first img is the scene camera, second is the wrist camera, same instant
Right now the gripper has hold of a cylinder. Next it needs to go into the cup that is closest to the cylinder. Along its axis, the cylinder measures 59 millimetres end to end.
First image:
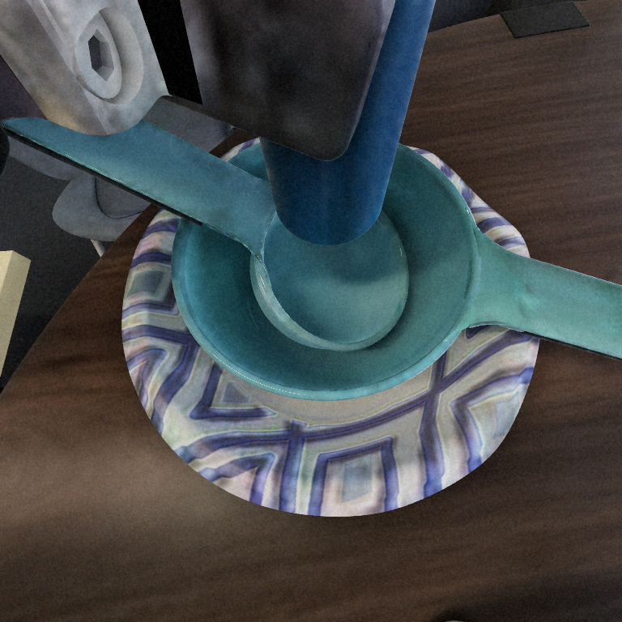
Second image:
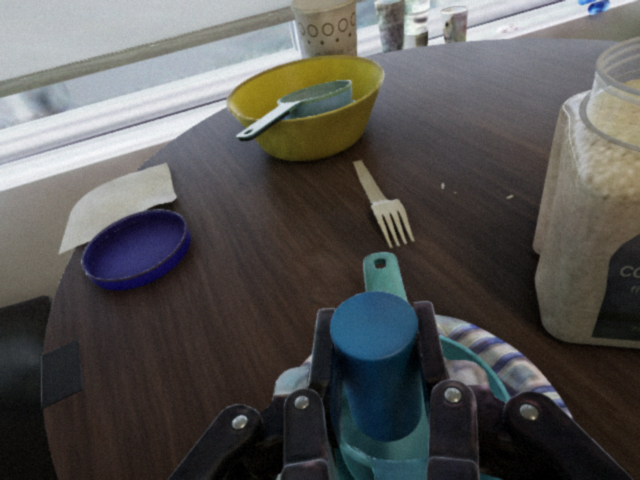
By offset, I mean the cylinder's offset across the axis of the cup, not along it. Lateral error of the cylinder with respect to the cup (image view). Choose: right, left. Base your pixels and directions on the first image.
Right
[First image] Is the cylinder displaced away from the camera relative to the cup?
Yes
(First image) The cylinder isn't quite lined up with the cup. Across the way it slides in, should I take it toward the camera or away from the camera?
toward
